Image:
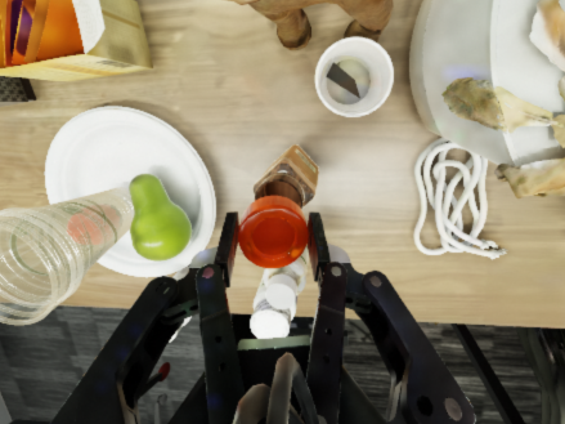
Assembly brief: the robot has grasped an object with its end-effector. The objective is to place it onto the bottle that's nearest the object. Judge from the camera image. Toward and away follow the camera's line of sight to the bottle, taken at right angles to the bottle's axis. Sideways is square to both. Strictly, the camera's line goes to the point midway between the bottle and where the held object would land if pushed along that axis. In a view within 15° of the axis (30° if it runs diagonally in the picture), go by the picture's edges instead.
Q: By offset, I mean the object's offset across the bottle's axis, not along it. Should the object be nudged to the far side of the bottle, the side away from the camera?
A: No

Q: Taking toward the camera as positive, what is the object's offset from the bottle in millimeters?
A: -6.0 mm

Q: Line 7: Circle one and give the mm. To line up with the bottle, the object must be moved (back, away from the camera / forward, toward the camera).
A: Forward, toward the camera, 6.0 mm

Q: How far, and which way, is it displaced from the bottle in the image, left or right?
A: 3.8 mm right

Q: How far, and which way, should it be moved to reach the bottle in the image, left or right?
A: 3.8 mm left

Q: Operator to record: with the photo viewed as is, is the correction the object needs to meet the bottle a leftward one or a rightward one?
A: Leftward

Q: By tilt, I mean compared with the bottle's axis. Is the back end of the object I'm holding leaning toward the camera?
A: Yes.

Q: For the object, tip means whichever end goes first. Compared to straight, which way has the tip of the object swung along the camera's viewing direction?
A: Away from the camera

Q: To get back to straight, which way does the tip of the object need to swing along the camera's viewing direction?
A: Toward the camera

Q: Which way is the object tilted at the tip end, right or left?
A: Left
